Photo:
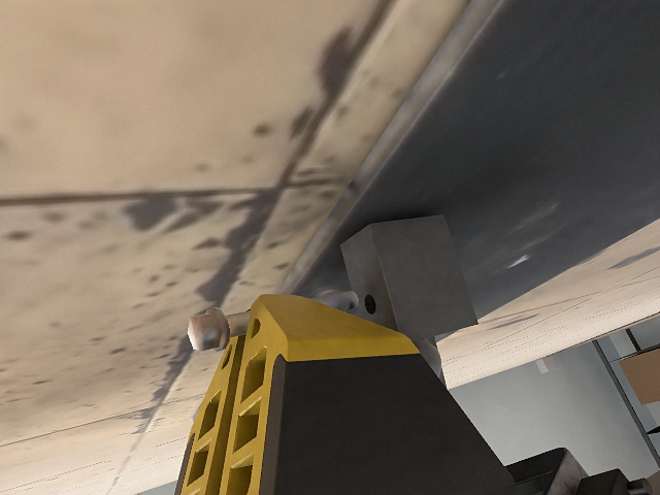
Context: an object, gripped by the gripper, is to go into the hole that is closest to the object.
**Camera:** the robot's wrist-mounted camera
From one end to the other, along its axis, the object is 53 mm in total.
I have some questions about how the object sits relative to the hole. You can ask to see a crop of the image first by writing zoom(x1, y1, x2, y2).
zoom(290, 240, 400, 350)
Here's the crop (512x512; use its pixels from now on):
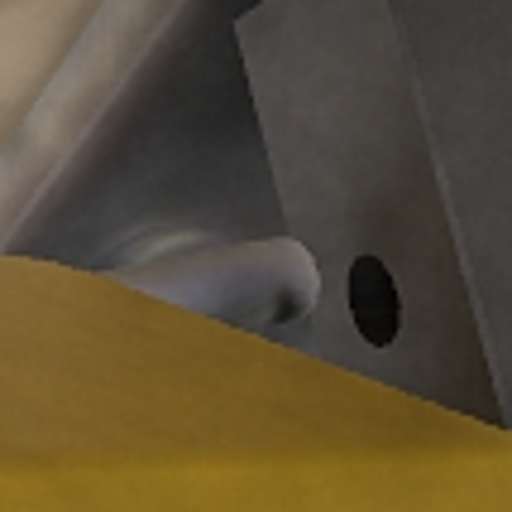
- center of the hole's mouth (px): (373, 300)
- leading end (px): (286, 279)
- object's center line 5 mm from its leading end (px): (232, 291)
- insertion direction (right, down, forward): [0.88, -0.13, 0.45]
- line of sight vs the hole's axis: 59.6 degrees
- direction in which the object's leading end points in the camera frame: [0.74, -0.08, 0.67]
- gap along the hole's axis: 6.0 mm
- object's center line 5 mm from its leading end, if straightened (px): (222, 292)
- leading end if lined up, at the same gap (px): (298, 316)
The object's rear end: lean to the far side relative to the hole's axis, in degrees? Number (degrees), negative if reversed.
-14.8
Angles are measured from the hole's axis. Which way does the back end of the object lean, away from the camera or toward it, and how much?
Toward the camera, 14.8 degrees.
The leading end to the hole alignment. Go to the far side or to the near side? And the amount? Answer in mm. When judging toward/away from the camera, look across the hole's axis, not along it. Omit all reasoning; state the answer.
0.5 mm to the near side
